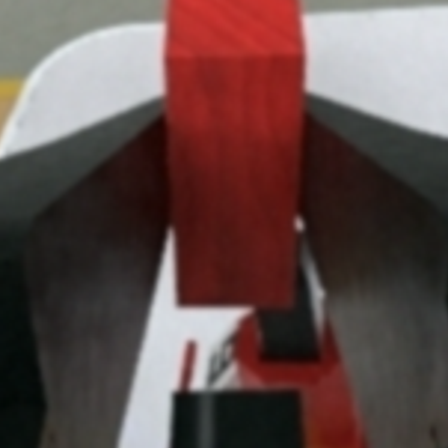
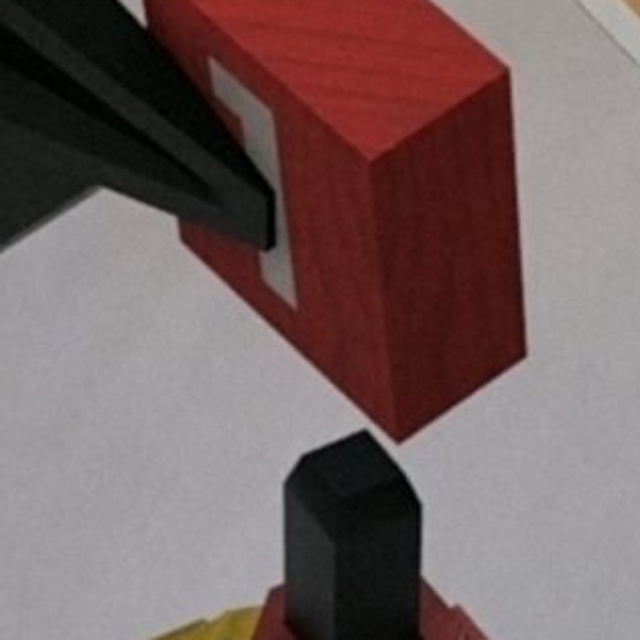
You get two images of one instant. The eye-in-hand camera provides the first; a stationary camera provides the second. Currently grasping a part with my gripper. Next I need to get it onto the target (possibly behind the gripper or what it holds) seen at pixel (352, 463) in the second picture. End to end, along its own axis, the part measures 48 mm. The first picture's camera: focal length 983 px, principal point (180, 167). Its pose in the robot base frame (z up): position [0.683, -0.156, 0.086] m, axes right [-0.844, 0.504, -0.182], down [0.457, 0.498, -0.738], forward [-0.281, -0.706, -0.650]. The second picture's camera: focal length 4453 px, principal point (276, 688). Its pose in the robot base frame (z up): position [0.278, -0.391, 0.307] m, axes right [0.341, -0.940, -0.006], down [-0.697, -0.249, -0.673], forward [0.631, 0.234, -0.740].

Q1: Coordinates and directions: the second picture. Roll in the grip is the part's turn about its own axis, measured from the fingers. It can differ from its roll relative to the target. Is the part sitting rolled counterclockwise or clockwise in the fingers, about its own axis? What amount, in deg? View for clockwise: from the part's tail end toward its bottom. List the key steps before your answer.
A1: Across its bottom, its midline runs from (286, 342) to (416, 255)
Square in the fingers, that would run from (286, 343) to (416, 255)
So it's rolled about 0°
Answer: 0°
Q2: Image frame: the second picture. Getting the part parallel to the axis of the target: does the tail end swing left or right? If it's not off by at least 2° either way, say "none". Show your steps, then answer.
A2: Bottom at (351, 298)
30 mm back along its center line: (332, 122)
If it were straight, that would be at (353, 94)
The difference has a component of 20.9 px left
At about 9.24 px/mm, that's 20.9 / 9.24 = 2.3 mm
Its tail end leans asin(2.3 / 30) = 4° that way, so its bottom points right
Answer: Right
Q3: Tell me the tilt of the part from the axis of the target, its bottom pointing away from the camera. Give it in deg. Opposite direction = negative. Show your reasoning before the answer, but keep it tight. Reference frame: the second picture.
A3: If it were straight, the part would be seen about 47° from end-on
It's seen about 39° from end-on
Its tail end leans 47 - 39 = 8° towards the camera, so its bottom points away from the camera
Answer: 8
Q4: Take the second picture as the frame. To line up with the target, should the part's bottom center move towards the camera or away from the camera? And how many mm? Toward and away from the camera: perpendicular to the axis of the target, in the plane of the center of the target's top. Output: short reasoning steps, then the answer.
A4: The second picture: bottom at (351, 298), target at (352, 463)
The first picture: bottom at (233, 227), target at (279, 244)
Let g be the gap along the axis, d the offset away from the second picture's camera, and s the offset to the right in the second picture
s ≈ -0.3 mm
In the second picture it looks 18.7 mm out along the axis: 0.71 g + 0.7 d = 18.7
In the first picture it looks 4.3 mm out along the axis: 0.69 g - 0.53 d + 0.49 s = 4.3
Solving: g = 15.2 mm, d = 11.3 mm
Answer: Towards, 11.3 mm
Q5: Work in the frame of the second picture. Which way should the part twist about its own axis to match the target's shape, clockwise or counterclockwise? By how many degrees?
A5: Clockwise, 13°
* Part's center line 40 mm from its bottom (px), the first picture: (232, 30)
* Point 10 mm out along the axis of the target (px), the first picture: (272, 207)
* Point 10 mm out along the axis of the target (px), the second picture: (353, 400)
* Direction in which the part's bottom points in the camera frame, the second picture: [0.08, 0.56, 0.82]
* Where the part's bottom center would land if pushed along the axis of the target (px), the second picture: (350, 394)
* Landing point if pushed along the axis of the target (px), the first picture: (244, 283)
